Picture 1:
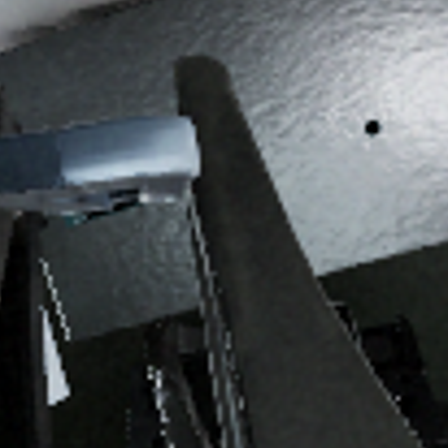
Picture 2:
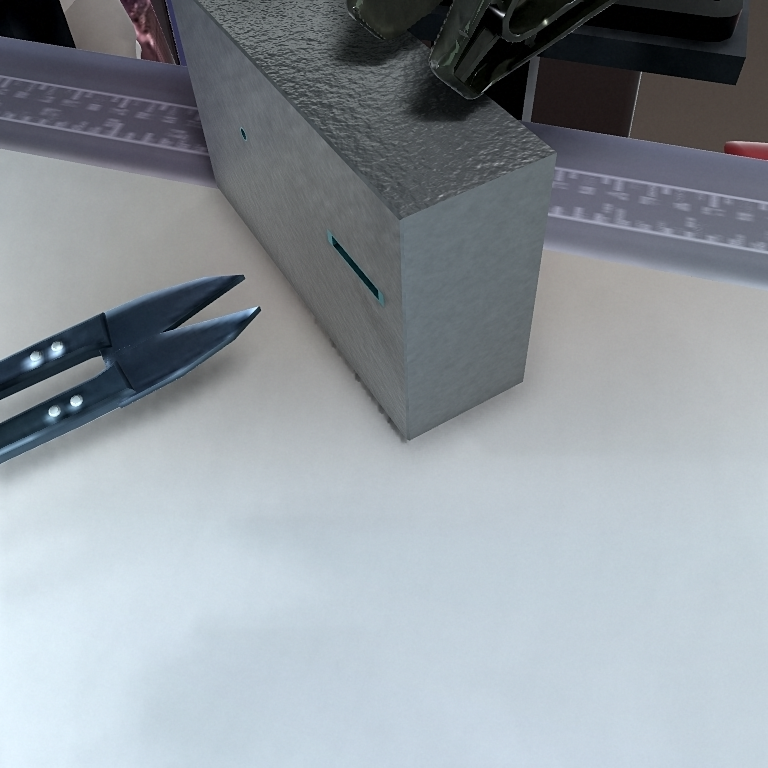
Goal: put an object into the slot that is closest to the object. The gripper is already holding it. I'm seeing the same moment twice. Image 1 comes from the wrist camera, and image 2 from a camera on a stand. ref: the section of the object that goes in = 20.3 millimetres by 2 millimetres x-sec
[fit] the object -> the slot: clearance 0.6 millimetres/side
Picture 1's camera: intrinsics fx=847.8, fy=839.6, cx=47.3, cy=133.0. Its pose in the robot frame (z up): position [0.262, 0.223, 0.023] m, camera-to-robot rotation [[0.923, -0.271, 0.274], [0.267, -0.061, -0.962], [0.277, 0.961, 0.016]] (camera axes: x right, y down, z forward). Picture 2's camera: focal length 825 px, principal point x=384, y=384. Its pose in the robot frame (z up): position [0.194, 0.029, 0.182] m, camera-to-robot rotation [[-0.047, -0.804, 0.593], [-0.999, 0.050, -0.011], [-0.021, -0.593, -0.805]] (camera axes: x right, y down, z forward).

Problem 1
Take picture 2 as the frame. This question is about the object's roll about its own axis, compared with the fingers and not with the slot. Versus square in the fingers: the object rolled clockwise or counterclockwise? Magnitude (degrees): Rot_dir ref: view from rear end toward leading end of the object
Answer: 3 deg counterclockwise

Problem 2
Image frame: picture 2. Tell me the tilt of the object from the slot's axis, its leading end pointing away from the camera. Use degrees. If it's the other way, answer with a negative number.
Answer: -10

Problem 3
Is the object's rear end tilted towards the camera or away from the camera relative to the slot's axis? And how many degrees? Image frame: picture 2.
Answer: 10 deg away

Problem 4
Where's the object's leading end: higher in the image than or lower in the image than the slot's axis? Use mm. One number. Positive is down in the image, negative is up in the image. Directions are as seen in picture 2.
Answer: -4

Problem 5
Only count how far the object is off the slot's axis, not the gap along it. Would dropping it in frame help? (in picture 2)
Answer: Yes

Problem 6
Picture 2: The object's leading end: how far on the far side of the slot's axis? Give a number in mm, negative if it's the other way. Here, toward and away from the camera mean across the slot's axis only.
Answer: +8

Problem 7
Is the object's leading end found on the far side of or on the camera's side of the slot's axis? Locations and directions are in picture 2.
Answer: far side

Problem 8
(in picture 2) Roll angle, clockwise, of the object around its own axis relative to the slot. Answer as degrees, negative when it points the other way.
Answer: +9

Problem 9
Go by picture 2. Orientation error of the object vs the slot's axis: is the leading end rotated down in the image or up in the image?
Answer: up

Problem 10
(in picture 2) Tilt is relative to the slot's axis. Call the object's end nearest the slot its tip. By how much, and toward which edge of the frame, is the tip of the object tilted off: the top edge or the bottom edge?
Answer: 2° toward the top edge
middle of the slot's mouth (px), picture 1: x=115, y=205
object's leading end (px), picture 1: x=135, y=197
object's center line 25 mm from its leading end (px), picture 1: x=128, y=193
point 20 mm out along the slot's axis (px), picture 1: x=104, y=219
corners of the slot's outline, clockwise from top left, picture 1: x=71, y=211, x=156, y=185, x=160, y=198, x=75, y=223
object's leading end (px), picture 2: x=252, y=292
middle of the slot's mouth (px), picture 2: x=354, y=266
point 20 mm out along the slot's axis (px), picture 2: x=275, y=301
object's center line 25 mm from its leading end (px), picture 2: x=151, y=340
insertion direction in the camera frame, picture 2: [0.86, -0.42, 0.29]
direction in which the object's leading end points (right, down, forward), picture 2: [0.89, -0.45, 0.11]
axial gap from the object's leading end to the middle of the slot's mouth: 22 mm
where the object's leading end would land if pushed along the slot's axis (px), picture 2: x=338, y=255
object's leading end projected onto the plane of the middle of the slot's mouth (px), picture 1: x=144, y=183
